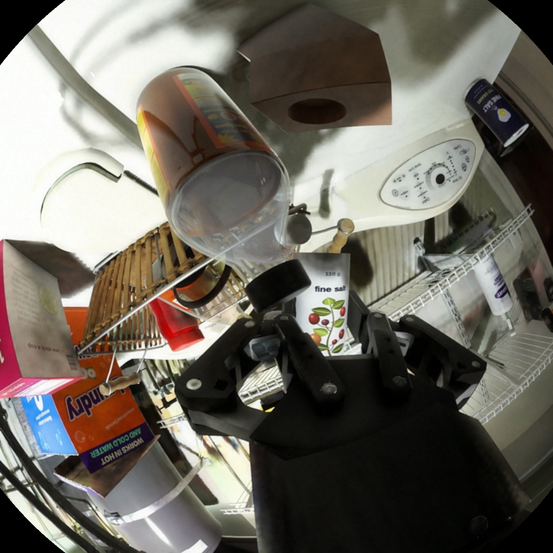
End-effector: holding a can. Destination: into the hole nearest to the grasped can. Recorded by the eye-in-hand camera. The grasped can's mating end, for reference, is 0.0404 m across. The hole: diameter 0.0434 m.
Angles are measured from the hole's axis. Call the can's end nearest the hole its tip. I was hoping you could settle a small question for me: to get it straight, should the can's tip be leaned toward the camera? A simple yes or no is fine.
Yes

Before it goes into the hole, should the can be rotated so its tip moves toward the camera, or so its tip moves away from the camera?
It should be rotated so its tip moves toward the camera.

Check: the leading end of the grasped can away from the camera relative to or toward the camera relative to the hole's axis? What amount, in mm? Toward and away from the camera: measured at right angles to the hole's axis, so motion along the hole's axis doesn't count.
Away, 0.3 mm

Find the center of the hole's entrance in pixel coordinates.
(317, 112)

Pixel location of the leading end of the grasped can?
(321, 252)

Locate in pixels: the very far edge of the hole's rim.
(317, 124)

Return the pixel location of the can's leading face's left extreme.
(292, 252)

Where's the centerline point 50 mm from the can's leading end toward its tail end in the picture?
(318, 322)

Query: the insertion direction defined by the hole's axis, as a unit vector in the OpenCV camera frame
[-0.02, -0.98, -0.20]

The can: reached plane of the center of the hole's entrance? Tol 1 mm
No

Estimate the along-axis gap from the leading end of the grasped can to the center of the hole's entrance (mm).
103.4 mm

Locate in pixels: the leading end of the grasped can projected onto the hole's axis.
(321, 252)
